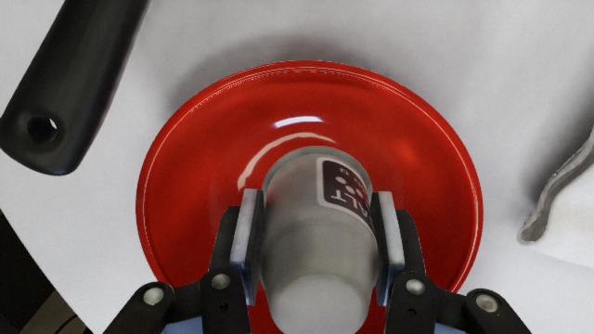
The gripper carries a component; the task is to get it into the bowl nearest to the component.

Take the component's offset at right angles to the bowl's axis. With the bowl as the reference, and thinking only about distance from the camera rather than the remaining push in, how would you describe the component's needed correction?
Further from the camera
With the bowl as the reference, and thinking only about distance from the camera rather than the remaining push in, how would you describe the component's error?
Closer to the camera than the target
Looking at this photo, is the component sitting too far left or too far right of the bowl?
It's sitting too far right.
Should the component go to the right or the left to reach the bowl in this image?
The left
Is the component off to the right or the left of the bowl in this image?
The right
